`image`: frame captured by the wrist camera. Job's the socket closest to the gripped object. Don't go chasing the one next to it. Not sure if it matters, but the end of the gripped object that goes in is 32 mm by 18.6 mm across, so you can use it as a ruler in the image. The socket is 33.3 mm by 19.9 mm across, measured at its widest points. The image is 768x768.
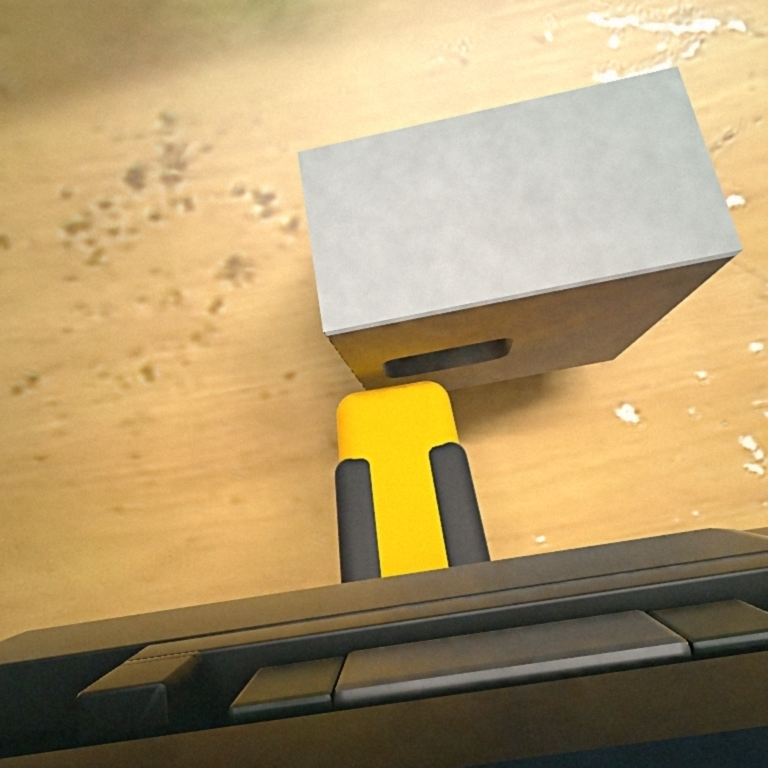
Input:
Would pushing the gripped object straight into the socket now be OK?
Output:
No. Tilt the gripped object's back end 22° away from the camera, pivoting on its leading end. Roll it 2° counterclockwise, as seen from its back end. Shift the gripped object 16 mm right and 8 mm toward the camera. Then push it straight in.

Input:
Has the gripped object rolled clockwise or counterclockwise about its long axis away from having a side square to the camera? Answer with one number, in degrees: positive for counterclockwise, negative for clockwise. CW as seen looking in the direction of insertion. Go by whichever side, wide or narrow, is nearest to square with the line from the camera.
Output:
2

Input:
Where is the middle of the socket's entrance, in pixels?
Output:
(446, 359)

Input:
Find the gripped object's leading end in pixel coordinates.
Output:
(391, 397)

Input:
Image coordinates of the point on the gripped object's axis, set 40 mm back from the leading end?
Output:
(412, 539)

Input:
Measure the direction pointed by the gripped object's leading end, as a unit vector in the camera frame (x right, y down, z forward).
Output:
[-0.11, -0.80, 0.59]

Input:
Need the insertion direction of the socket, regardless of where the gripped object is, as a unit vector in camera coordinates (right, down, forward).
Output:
[-0.16, -0.96, 0.23]

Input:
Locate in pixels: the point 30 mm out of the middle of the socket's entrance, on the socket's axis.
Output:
(470, 475)

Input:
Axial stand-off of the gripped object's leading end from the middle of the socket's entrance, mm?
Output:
5 mm

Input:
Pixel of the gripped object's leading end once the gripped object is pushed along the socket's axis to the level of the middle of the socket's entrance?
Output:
(388, 378)
